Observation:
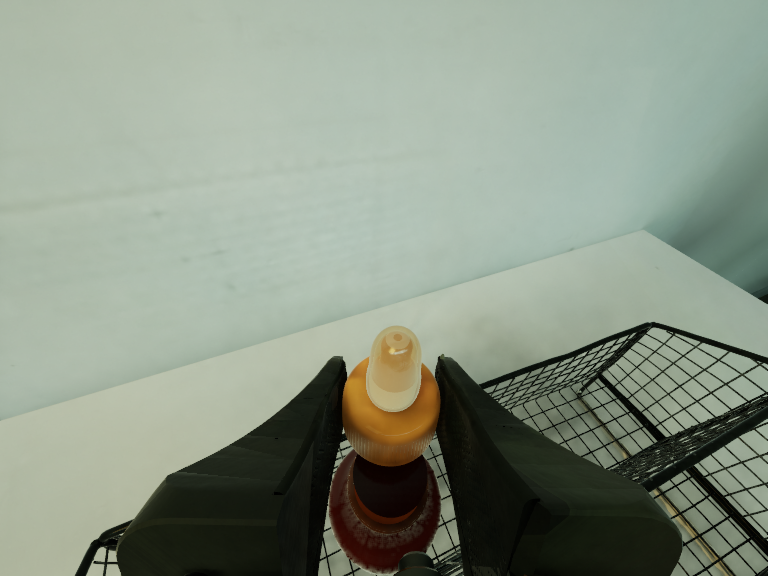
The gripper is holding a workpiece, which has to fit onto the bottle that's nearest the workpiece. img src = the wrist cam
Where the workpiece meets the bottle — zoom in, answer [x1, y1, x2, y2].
[250, 260, 540, 550]
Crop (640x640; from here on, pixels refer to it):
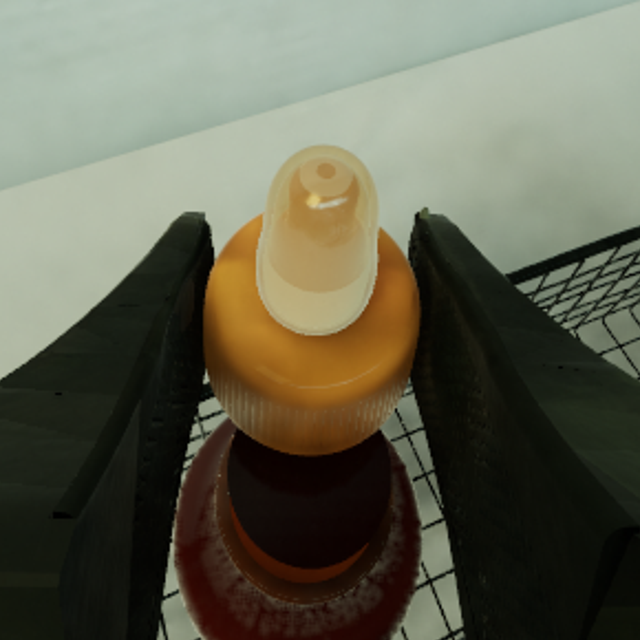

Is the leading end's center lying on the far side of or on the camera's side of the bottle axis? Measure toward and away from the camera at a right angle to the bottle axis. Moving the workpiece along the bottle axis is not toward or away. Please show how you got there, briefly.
Leading end at (307, 341), bottle at (309, 466)
Gap along the axis ≈ 6.6 mm
Pushed straight on, it lands at (306, 357)
Its miss has a component of 108.0 px away from the camera
Scale that way ≈ 6.83 px/mm
Offset = 108.0 / 6.83 = 15.8 mm
So: far side

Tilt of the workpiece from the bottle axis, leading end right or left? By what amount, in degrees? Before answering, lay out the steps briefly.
Leading end at (307, 341)
30 mm back along its center line: (314, 245)
If it were straight, that would be at (315, 249)
The difference has a component of 1.3 px left
At about 7.89 px/mm, that's 1.3 / 7.89 = 0.2 mm
Its top leans asin(0.2 / 30) = 0° that way
So: 0 deg

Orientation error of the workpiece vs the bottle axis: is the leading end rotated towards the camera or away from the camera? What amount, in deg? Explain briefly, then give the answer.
If it were straight, the workpiece would be seen about 21° from end-on
It's seen about 22° from end-on
Its top leans 22 - 21 = 1° away from the camera, so its leading end points towards the camera
So: 1 deg towards

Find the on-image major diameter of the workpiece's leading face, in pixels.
209

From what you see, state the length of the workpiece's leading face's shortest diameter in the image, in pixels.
204
